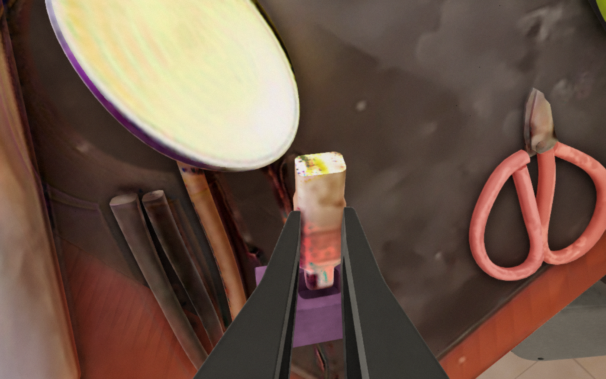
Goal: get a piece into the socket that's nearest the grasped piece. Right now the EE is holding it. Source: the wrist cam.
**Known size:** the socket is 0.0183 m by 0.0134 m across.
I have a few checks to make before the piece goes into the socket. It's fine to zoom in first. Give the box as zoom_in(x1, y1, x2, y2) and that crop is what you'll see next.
zoom_in(230, 170, 410, 350)
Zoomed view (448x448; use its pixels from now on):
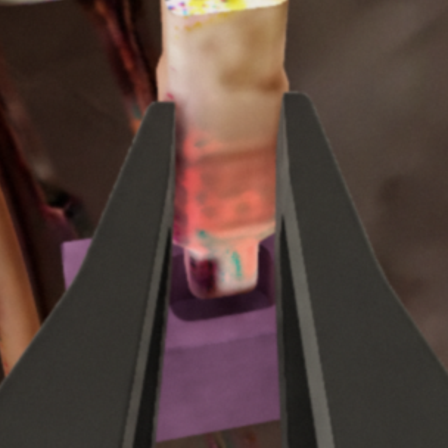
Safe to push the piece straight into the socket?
Yes. It's lined up and straight, so slide it straight in.
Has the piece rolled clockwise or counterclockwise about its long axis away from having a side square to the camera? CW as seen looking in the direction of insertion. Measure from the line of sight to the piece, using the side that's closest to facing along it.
Counterclockwise
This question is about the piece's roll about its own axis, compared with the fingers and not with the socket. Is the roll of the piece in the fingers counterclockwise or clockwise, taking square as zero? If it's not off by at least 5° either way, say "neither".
Counterclockwise
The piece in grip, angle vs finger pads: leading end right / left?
Right
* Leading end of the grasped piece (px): [220, 270]
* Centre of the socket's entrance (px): [221, 281]
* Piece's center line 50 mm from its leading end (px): [219, 36]
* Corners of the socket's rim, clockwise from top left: [160, 257], [265, 240], [285, 305], [174, 325]
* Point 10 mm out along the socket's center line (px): [221, 242]
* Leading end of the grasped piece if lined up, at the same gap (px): [221, 269]
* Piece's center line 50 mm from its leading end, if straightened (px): [217, 35]
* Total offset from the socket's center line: 0.2 mm
